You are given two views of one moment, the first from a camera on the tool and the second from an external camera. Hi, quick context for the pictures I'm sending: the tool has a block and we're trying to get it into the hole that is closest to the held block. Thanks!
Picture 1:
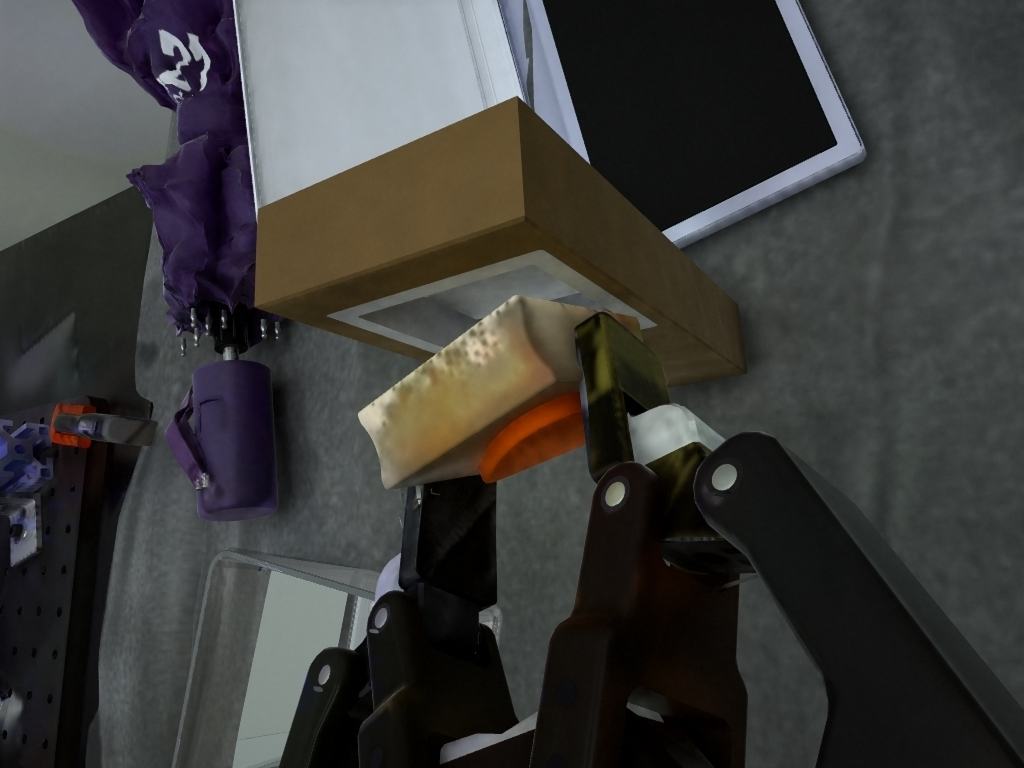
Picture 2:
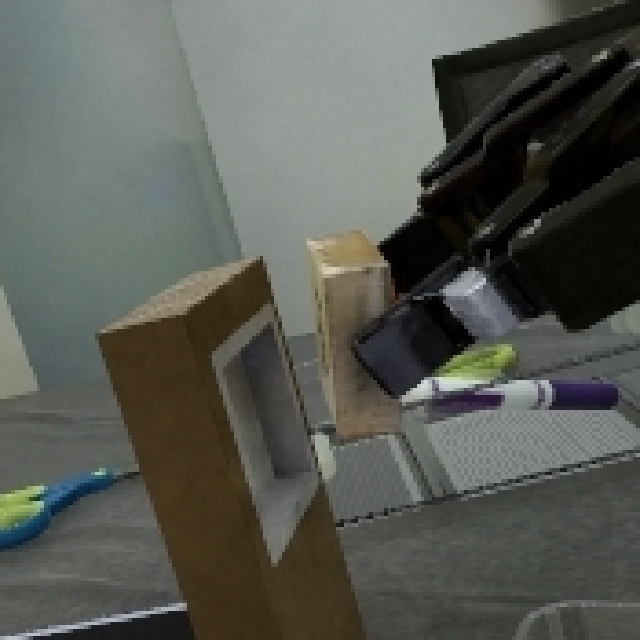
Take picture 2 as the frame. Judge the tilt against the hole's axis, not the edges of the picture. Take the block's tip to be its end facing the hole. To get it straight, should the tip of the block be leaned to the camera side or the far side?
Lean it 20° to the far side.
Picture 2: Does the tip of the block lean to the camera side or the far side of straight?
It leans to the camera side, by 20°.
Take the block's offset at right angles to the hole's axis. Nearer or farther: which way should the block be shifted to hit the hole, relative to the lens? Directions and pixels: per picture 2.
Nearer
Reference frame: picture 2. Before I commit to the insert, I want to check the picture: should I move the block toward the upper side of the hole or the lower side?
Move it toward the lower side in the picture.
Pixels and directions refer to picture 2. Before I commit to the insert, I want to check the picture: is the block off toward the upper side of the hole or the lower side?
It's off toward the upper side in the picture.
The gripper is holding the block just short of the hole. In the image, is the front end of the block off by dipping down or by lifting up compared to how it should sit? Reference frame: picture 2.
up
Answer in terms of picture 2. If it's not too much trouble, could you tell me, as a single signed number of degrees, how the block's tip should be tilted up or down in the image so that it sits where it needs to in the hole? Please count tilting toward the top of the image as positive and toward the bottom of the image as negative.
-2°
